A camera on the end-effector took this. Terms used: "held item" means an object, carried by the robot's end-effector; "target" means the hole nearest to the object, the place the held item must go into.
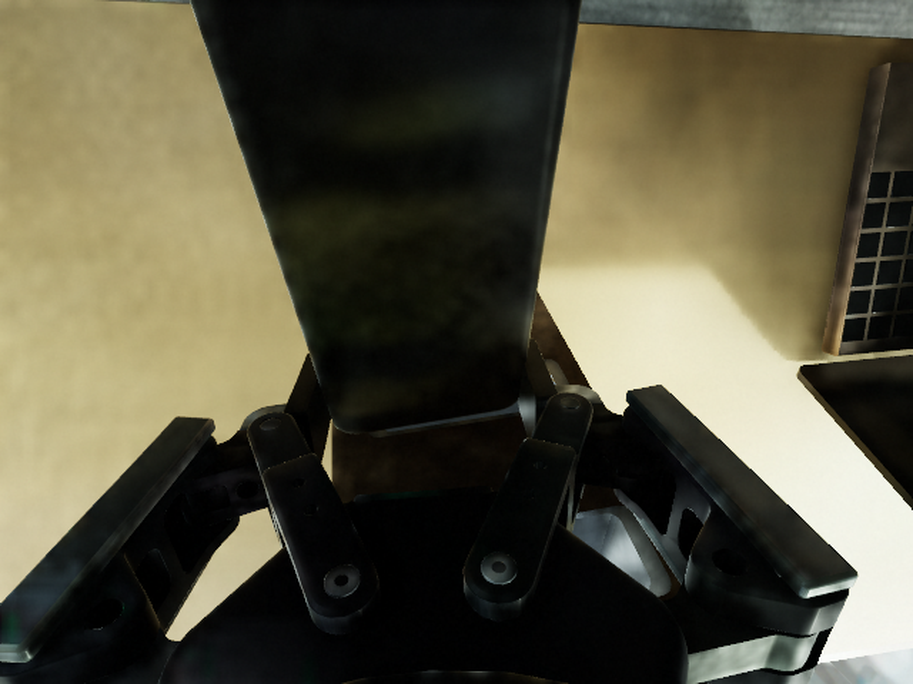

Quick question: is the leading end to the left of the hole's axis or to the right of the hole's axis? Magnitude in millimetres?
left, 15.9 mm
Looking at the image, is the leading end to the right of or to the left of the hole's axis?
left
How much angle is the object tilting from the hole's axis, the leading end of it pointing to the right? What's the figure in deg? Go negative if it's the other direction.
-1
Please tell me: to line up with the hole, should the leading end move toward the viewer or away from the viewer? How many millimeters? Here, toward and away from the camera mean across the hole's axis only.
away, 8.6 mm
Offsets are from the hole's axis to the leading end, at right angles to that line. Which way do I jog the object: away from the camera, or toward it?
away
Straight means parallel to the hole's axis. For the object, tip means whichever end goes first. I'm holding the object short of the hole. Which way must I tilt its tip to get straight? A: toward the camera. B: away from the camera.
A
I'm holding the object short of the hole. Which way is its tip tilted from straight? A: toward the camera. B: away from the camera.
B
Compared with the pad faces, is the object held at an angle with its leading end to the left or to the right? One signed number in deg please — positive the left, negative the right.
0
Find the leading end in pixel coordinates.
(425, 400)
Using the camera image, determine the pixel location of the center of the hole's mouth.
(469, 395)
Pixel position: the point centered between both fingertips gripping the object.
(424, 363)
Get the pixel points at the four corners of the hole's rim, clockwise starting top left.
(376, 386), (545, 362), (565, 404), (381, 433)
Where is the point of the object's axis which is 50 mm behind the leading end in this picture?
(416, 306)
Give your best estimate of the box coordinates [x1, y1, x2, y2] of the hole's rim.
[376, 362, 565, 433]
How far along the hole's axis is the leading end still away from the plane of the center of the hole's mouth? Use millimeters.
6.8 mm
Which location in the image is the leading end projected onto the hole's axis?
(468, 382)
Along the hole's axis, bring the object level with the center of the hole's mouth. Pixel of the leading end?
(426, 414)
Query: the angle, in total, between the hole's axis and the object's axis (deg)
13°
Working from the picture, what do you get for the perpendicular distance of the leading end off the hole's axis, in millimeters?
18.1 mm
